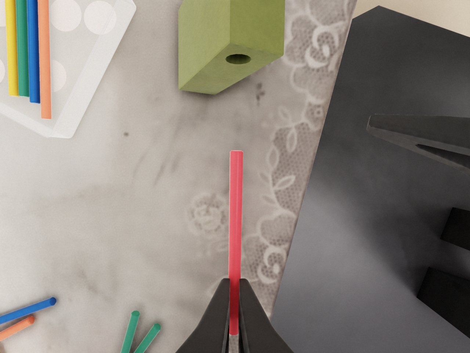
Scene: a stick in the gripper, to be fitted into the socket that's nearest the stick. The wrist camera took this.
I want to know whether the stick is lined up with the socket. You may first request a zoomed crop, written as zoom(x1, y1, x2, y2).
zoom(90, 0, 330, 240)
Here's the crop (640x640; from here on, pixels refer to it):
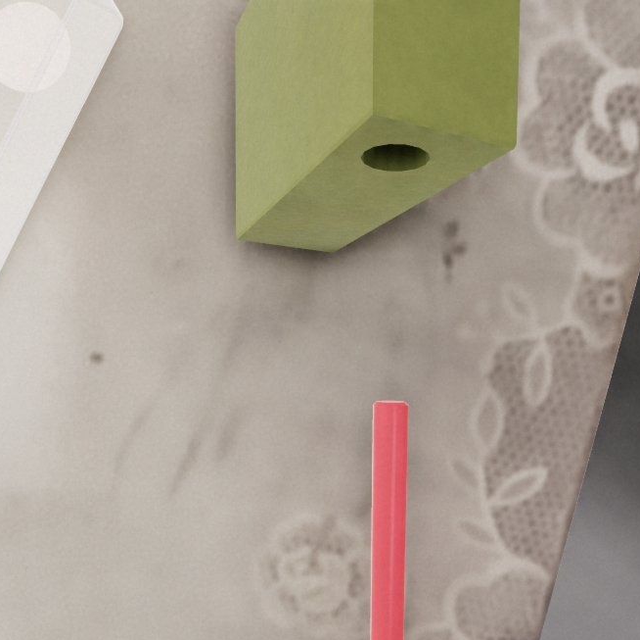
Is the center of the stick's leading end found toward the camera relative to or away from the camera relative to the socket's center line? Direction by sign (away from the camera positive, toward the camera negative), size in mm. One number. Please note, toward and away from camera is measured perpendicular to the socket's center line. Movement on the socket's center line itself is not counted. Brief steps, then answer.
Leading end at (390, 401), socket at (395, 158)
Gap along the axis ≈ 33.6 mm
Pushed straight in, it lands at (393, 148)
Its miss has a component of 9.9 px toward the camera
Scale that way ≈ 2.95 px/mm
Offset = 9.9 / 2.95 = 3.4 mm
Final answer: -3.4
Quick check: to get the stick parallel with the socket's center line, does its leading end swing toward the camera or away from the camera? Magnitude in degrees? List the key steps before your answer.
Leading end at (390, 401)
30 mm back along its center line: (387, 609)
If it were straight, that would be at (388, 616)
The difference has a component of 6.0 px away from the camera
At about 1.98 px/mm, that's 6.0 / 1.98 = 3.0 mm
Its back end leans asin(3.0 / 30) = 6° that way, so its leading end points toward the camera
Final answer: 6 degrees away
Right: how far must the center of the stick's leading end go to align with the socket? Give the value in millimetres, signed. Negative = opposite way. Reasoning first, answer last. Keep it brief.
Leading end at (390, 401), socket at (395, 158)
Gap along the axis ≈ 33.6 mm
Pushed straight in, it lands at (393, 148)
Its miss has a component of 1.7 px left
Scale that way ≈ 7.34 px/mm
Offset = 1.7 / 7.34 = 0.2 mm
Final answer: 0.2
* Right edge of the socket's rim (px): (430, 158)
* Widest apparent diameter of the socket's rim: 69 px
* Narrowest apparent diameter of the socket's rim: 27 px
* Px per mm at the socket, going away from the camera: 2.8
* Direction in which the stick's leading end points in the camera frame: [0.01, -0.99, -0.17]
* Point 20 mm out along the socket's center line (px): (393, 304)
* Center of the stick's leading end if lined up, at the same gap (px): (392, 402)
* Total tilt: 6 degrees
